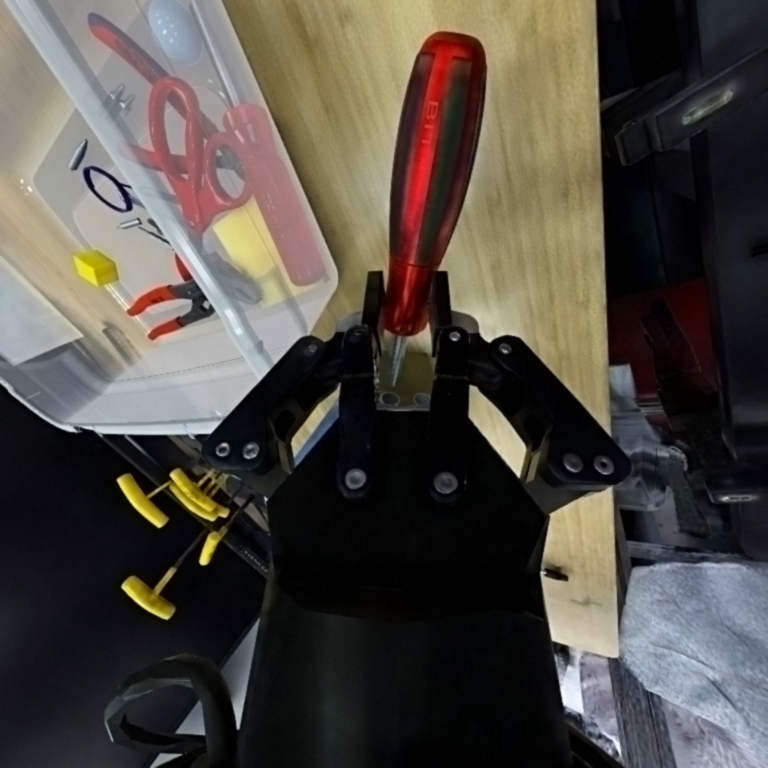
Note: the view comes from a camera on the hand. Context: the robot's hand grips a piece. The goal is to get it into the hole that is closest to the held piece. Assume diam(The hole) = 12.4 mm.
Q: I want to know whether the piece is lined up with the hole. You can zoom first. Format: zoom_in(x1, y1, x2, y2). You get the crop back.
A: zoom_in(320, 320, 420, 420)
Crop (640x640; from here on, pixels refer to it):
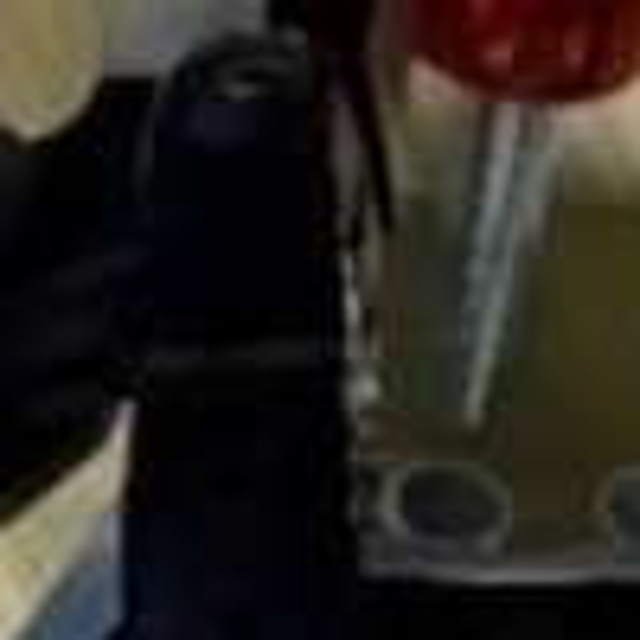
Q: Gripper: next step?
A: Swing the piece's tail end 4 degrees away from the camera, pivoting on its leading end. Move the piece 1.7 mm right and 6.5 mm toward the camera. Then slide it straight in.
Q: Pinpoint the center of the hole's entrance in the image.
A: (448, 505)
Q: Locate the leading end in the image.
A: (455, 396)
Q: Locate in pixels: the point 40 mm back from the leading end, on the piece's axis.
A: (509, 113)
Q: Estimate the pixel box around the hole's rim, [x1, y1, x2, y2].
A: [394, 467, 501, 545]
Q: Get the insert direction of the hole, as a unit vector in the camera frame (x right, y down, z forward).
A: [-0.13, 0.73, 0.67]
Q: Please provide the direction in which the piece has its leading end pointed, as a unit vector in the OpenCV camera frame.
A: [-0.11, 0.68, 0.72]
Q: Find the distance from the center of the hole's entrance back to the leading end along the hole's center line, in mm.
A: 10.8 mm
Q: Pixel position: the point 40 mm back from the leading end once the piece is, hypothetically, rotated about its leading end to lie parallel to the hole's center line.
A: (517, 96)
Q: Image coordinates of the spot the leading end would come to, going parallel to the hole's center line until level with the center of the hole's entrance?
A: (441, 464)
